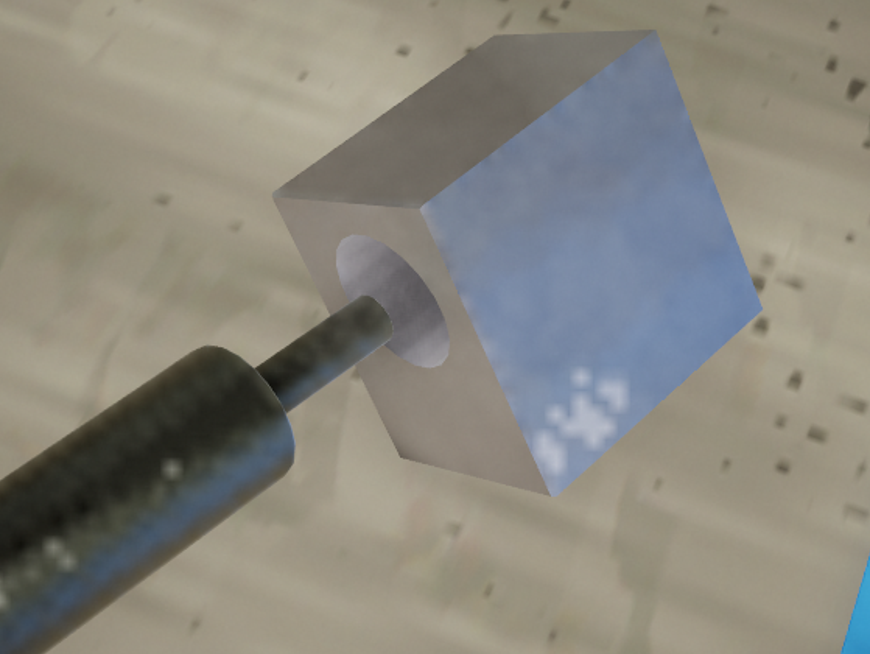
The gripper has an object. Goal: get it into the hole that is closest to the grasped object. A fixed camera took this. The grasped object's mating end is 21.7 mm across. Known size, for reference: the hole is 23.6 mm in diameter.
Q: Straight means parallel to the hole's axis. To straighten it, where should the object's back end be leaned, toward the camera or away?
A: It should be leaned away from the camera.
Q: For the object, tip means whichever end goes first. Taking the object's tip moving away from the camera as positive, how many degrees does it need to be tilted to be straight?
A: -3°
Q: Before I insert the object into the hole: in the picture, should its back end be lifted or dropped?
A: Dropped
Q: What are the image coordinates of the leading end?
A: x=375, y=317
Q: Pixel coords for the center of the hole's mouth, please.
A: x=391, y=302
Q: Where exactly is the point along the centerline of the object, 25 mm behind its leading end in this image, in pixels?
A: x=249, y=405
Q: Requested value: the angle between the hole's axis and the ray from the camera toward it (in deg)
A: 63
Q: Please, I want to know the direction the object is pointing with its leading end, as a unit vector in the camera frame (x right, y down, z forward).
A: [0.70, -0.50, 0.52]
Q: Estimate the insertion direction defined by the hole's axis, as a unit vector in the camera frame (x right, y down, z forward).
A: [0.69, -0.54, 0.48]
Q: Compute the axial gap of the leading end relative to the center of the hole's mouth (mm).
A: 3.7
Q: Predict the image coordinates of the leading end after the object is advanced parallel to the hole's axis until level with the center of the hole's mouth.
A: x=392, y=303
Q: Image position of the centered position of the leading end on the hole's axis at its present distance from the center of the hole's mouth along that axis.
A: x=374, y=315
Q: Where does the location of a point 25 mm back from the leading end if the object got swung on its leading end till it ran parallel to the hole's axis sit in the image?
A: x=251, y=414
